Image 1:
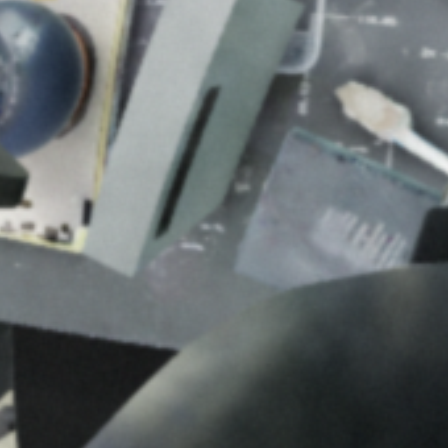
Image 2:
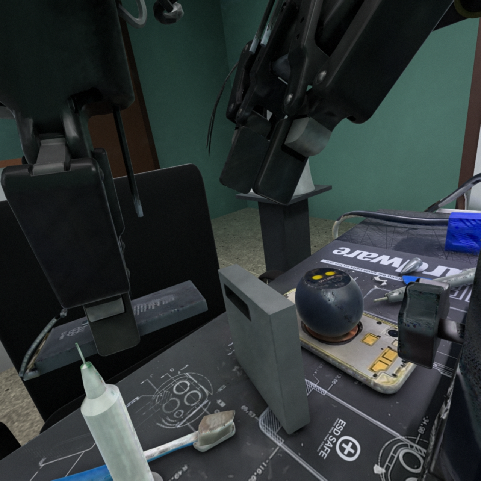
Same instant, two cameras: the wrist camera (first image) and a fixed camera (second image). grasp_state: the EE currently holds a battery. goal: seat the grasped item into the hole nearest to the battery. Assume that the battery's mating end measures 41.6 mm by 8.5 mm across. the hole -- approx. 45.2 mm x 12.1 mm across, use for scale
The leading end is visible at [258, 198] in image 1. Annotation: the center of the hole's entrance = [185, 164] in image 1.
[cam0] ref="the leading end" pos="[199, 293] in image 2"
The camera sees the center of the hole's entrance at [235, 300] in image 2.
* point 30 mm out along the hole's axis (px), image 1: [276, 205]
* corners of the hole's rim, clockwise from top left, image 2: [223, 283], [247, 305], [250, 320], [226, 296]
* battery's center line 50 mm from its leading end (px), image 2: [124, 320]
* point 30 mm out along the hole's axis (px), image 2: [198, 314]
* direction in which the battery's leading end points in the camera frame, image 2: [0.90, -0.28, 0.35]
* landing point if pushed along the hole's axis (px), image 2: [234, 280]
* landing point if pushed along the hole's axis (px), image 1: [168, 157]

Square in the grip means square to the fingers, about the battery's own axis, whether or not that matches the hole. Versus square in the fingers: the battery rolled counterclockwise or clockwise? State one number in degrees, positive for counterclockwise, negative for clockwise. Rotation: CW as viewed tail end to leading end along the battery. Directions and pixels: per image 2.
+5

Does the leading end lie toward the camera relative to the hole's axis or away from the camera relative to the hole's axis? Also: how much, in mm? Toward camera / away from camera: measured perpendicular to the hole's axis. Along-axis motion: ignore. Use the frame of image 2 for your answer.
toward, 13 mm

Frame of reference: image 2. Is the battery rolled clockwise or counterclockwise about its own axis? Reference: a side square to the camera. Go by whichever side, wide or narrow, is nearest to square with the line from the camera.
clockwise

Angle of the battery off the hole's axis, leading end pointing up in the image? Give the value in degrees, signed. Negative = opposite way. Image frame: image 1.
0
